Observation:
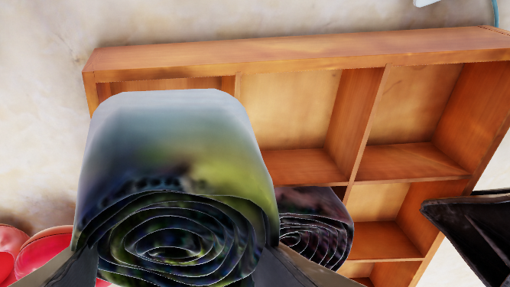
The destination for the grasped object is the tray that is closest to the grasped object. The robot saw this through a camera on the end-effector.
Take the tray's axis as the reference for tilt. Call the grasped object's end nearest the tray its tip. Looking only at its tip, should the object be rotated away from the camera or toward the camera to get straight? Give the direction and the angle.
Away from the camera, 9.3°
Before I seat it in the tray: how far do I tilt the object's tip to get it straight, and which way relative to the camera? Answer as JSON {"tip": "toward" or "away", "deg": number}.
{"tip": "away", "deg": 9.3}
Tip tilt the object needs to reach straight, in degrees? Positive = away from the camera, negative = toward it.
+9.3°
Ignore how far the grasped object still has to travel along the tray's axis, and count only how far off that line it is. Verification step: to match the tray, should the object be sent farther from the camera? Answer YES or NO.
YES
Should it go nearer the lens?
No
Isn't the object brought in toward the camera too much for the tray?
Yes
